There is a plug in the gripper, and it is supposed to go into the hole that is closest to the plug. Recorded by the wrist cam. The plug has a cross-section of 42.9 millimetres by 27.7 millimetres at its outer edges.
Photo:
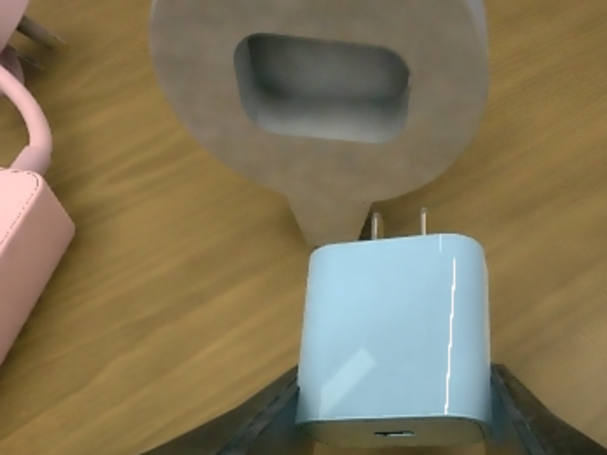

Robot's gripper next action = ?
Tilt the plug's rear end 7° toward the viewer, pivoting on its leading end. Roll it 18° clockwise, as seen from its rear end. Shift the plug 24.1 mm to the left and 3.7 mm toward the viewer. Then guide it straight in.

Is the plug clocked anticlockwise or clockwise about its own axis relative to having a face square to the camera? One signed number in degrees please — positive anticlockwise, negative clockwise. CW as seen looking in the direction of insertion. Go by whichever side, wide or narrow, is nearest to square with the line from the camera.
+15

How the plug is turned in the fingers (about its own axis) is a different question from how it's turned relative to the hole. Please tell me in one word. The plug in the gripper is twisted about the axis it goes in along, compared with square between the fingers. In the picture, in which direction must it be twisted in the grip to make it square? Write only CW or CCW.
CW
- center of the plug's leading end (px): (402, 213)
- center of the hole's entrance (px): (324, 93)
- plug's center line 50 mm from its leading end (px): (395, 397)
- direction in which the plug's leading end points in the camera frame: [0.02, -0.92, 0.38]
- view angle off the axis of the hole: 39°
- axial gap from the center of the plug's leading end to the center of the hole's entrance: 37.4 mm
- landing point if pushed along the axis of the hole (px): (406, 115)
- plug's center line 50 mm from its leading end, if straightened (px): (393, 387)
